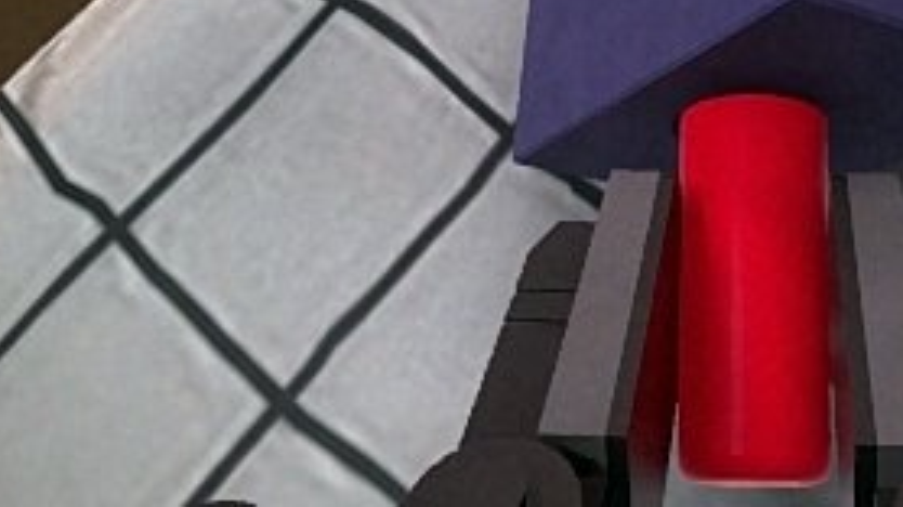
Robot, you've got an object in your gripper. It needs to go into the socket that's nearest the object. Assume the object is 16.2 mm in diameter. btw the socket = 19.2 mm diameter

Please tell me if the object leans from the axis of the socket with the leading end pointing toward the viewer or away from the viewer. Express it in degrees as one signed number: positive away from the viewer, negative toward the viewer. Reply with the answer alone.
0.0
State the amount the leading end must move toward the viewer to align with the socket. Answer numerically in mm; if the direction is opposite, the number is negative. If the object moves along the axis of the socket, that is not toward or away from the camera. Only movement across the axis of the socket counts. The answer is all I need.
-7
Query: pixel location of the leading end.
(753, 119)
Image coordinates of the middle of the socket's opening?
(752, 129)
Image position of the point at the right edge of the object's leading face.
(826, 120)
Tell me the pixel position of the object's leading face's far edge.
(753, 143)
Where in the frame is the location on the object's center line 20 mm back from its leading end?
(753, 304)
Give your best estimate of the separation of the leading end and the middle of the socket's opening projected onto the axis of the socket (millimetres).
1
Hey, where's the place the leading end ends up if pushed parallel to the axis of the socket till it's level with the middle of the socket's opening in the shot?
(753, 108)
